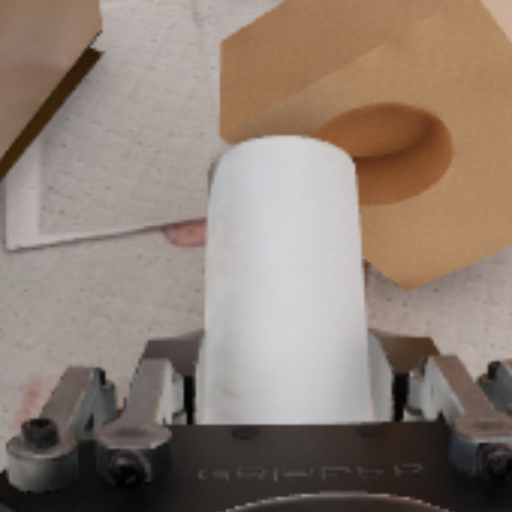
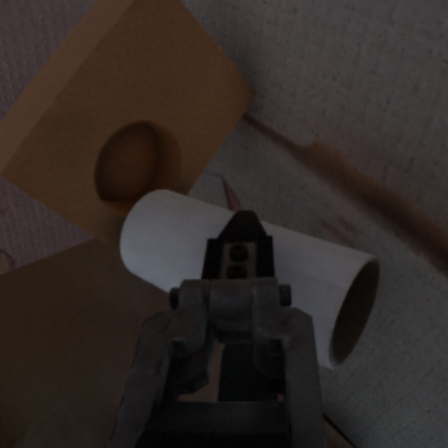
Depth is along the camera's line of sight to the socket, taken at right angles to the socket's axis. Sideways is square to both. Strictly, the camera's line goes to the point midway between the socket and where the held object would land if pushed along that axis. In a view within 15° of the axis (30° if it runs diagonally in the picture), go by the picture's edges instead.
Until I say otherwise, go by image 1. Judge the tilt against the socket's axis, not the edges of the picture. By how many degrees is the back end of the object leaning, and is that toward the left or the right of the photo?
2°, toward the left.
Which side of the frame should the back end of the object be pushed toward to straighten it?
Right
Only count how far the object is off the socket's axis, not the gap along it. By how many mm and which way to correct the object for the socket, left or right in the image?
28.6 mm right
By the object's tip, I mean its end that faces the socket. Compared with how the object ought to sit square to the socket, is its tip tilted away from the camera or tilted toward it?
Toward it
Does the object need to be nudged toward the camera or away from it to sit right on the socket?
Away from it
